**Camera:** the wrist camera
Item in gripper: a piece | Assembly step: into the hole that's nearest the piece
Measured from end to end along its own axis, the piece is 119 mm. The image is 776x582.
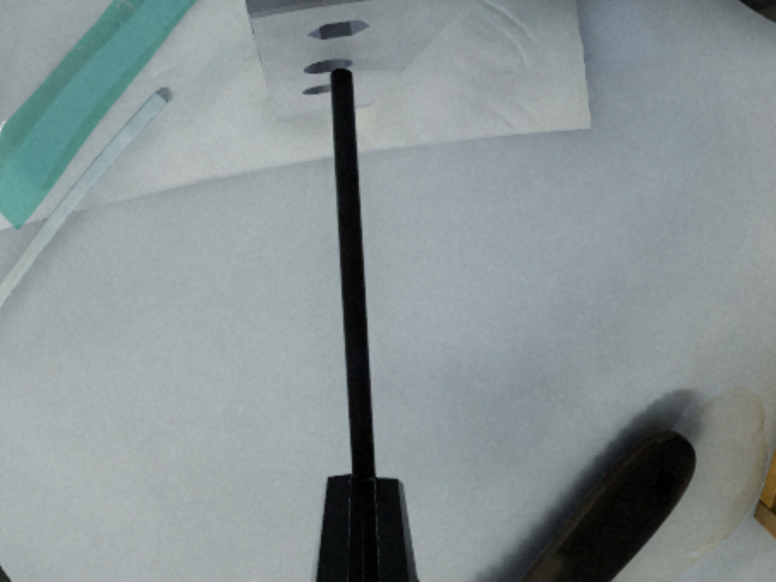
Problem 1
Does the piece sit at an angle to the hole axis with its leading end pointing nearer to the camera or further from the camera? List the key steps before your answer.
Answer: If it were straight, the piece would be seen about 79° from end-on
It's seen about 66° from end-on
Its back end leans 79 - 66 = 13° nearer to the camera, so its leading end points further from the camera
Answer: Further

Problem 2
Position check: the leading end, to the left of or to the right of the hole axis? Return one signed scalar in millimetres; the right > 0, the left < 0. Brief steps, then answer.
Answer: Leading end at (341, 74), hole at (328, 66)
Gap along the axis ≈ 1.7 mm
Pushed straight in, it lands at (339, 64)
Its miss has a component of 11.1 px to the right
Scale that way ≈ 6.38 px/mm
Offset = 11.1 / 6.38 = 1.7 mm
Answer: 1.7

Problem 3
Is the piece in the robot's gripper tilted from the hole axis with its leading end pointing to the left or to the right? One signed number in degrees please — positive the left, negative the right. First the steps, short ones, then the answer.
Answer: Leading end at (341, 74)
50 mm back along its center line: (359, 396)
If it were straight, that would be at (394, 374)
The difference has a component of 36.3 px to the left
At about 6.28 px/mm, that's 36.3 / 6.28 = 5.8 mm
Its back end leans asin(5.8 / 50) = 7° that way, so its leading end points to the right
Answer: -7
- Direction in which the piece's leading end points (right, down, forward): [-0.06, -1.00, -0.02]
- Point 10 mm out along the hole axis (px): (339, 126)
